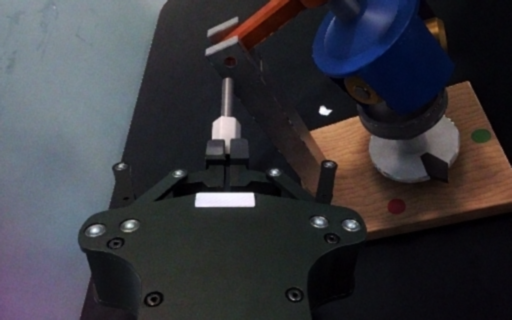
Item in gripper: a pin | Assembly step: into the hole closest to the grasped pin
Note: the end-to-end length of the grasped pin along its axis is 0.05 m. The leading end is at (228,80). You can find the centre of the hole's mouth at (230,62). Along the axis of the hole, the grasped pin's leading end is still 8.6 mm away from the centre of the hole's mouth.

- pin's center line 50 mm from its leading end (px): (225,161)
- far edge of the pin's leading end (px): (228,83)
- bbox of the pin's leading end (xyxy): [222, 76, 233, 83]
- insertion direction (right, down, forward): [-0.01, -0.82, 0.57]
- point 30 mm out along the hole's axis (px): (228,102)
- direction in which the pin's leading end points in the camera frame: [-0.01, -0.88, 0.48]
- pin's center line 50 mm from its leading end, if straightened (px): (225,154)
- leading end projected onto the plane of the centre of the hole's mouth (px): (228,69)
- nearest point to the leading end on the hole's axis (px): (229,72)
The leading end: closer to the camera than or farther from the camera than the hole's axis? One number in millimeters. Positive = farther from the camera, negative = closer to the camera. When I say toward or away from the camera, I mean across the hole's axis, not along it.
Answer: 5
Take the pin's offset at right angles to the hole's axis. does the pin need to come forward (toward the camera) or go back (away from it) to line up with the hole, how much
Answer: forward, 5 mm
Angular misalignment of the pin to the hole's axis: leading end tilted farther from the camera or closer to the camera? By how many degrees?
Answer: closer, 7 degrees
